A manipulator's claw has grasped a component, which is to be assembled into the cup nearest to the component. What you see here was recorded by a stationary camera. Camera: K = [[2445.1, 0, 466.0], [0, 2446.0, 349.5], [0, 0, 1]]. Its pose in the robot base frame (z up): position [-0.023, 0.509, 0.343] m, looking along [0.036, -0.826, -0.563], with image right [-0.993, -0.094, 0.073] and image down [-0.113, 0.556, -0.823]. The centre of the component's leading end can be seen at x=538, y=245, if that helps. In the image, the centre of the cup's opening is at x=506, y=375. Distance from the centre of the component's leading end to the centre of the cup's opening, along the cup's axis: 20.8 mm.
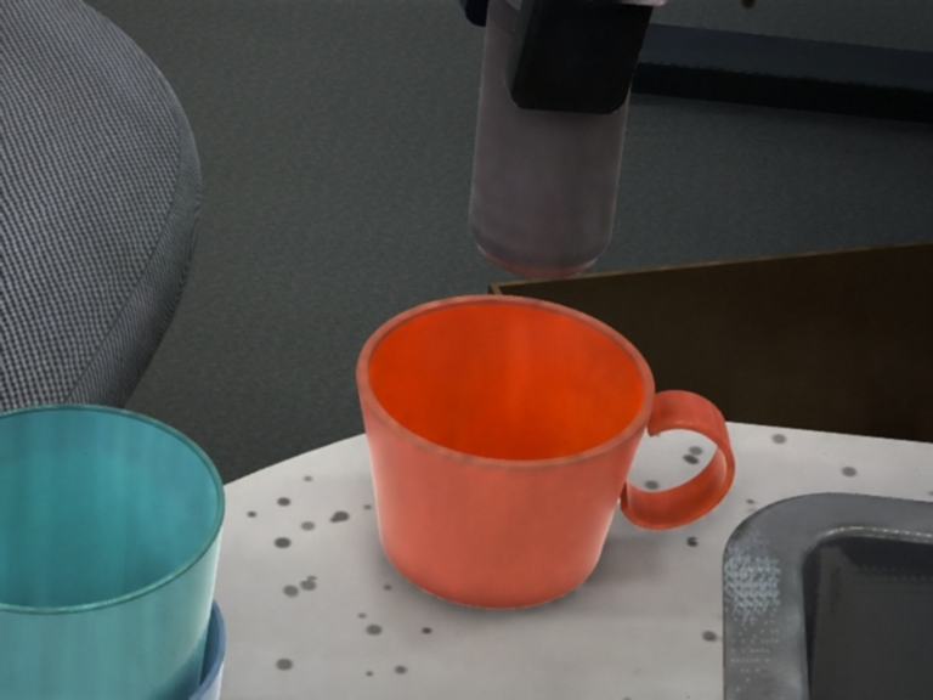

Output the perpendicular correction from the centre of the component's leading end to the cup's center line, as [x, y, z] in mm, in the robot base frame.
[3.2, 15.4, 0.0]

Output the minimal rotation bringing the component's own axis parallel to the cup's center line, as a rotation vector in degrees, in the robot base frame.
[0, 0, 0]

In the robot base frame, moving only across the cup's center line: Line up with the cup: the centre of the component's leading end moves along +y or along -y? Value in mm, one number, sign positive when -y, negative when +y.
-15.4

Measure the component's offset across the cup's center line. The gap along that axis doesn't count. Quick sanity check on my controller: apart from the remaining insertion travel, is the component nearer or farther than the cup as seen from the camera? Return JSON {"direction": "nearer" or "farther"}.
{"direction": "farther"}

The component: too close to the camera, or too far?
Too far

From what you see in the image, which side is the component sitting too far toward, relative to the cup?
The right

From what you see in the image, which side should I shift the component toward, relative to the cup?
The left
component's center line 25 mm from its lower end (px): x=550, y=133
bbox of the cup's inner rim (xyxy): [368, 299, 644, 458]
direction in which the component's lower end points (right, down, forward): [-0.08, 0.82, 0.57]
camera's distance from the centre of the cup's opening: 47.5 cm
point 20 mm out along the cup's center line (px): x=515, y=289
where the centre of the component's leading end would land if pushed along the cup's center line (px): x=528, y=333
